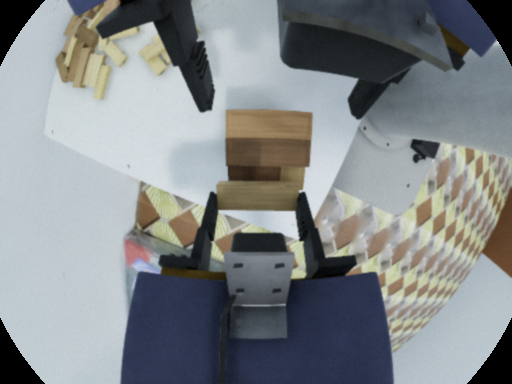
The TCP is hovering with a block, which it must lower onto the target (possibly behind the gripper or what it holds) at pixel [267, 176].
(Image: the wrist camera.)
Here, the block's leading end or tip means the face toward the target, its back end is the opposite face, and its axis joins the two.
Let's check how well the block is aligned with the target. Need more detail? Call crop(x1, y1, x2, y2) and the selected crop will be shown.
crop(190, 130, 320, 260)
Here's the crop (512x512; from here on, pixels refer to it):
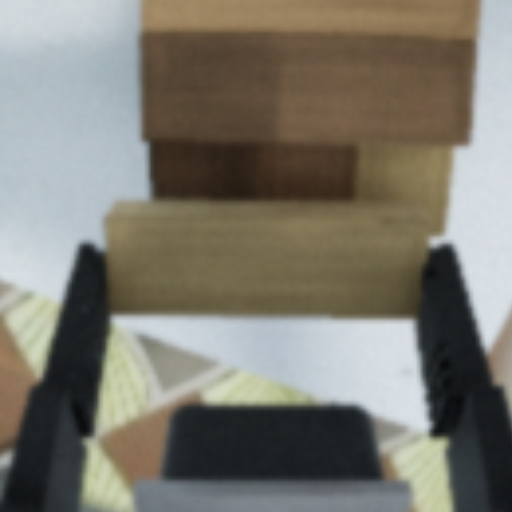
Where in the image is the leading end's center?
(266, 248)
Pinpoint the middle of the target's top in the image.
(304, 181)
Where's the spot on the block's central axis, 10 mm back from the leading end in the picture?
(267, 264)
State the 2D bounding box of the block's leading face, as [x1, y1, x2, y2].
[114, 199, 420, 295]
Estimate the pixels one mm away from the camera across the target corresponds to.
4.5
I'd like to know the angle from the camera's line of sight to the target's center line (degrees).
14.8°
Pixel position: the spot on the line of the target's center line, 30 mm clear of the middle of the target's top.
(315, 223)
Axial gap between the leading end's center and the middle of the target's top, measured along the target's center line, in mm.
Unclear when looking along the axis: about 0 to 7 mm. A look from the side would settle it.
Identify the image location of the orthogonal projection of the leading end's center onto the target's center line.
(305, 185)
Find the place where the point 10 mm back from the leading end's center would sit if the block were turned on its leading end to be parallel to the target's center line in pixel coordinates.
(267, 264)
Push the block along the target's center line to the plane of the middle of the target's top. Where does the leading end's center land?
(266, 244)
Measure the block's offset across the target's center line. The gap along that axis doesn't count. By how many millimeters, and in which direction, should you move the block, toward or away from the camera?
12.9 mm toward the camera
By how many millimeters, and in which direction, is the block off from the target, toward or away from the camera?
12.9 mm away from the camera
